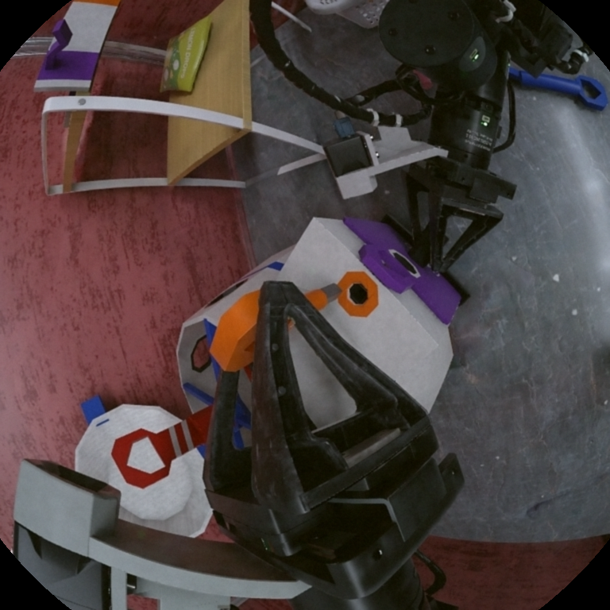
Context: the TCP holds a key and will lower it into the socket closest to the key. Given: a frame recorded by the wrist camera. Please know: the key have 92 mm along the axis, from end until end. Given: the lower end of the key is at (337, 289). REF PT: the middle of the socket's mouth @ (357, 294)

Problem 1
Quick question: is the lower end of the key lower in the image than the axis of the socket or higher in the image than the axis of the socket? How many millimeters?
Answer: Higher, 7.2 mm
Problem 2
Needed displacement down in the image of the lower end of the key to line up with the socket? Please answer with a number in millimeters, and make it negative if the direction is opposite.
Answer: +7.2
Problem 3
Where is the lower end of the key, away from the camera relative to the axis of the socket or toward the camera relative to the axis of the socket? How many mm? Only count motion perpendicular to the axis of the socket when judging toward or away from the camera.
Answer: Away, 4.1 mm
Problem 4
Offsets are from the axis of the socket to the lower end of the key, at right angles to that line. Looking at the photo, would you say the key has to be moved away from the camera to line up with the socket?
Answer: No
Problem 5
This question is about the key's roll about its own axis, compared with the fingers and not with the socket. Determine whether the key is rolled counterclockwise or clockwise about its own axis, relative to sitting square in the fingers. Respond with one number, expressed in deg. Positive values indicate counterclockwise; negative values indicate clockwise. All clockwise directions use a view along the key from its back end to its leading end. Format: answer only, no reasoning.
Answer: +11
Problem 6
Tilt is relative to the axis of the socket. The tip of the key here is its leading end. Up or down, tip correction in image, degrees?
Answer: Down 5°
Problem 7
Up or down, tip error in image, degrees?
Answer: Up 5°
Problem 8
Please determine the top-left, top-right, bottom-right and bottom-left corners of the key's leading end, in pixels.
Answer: (336, 282), (343, 289), (338, 297), (331, 290)
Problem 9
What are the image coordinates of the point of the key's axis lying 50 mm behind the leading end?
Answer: (288, 313)
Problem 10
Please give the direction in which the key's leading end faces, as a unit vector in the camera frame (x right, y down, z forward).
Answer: [0.60, -0.29, 0.75]
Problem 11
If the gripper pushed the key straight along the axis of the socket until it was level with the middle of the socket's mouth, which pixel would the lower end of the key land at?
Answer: (348, 286)
